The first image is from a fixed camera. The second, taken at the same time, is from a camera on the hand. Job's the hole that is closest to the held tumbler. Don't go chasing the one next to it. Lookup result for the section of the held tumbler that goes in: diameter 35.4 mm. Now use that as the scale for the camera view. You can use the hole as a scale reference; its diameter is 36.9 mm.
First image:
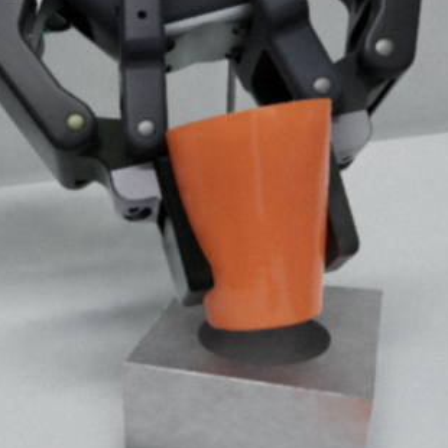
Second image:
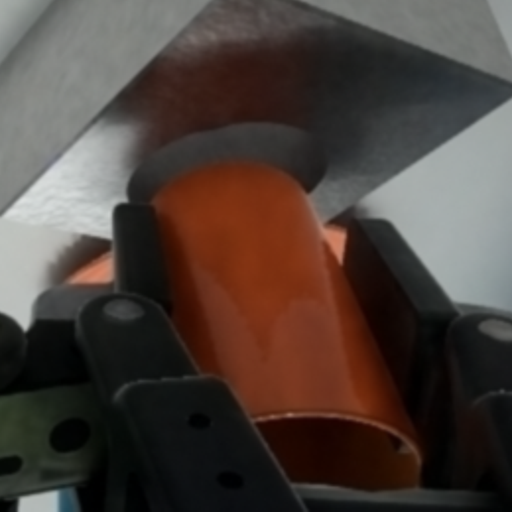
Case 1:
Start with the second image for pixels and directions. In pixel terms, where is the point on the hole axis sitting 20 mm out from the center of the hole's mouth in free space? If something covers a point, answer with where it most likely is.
(249, 280)
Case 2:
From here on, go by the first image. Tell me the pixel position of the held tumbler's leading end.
(263, 317)
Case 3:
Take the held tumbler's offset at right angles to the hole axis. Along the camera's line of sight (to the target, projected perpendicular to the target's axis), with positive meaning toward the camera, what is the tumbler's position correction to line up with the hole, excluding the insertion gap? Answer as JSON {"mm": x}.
{"mm": -2.9}
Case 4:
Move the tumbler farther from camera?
Yes
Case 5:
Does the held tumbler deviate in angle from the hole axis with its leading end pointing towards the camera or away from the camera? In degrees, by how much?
12 degrees towards
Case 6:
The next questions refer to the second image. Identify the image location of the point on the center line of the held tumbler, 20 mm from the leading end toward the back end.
(243, 308)
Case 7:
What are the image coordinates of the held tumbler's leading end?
(225, 220)
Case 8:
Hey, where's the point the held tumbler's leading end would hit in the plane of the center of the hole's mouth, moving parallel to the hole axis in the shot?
(218, 188)
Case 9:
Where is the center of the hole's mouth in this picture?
(227, 180)
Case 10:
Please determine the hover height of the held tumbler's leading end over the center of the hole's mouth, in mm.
6.7
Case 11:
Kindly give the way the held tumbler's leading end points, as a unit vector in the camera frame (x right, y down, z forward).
[-0.05, -0.66, 0.75]
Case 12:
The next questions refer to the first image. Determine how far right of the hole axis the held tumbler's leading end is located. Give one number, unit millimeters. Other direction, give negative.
-0.1
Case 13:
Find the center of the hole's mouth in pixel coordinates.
(262, 334)
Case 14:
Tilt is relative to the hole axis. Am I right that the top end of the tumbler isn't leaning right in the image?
Yes
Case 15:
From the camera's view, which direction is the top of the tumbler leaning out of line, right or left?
Left
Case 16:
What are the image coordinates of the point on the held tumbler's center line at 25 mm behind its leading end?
(255, 226)
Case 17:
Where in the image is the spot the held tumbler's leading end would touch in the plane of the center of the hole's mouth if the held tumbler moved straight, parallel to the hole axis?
(261, 339)
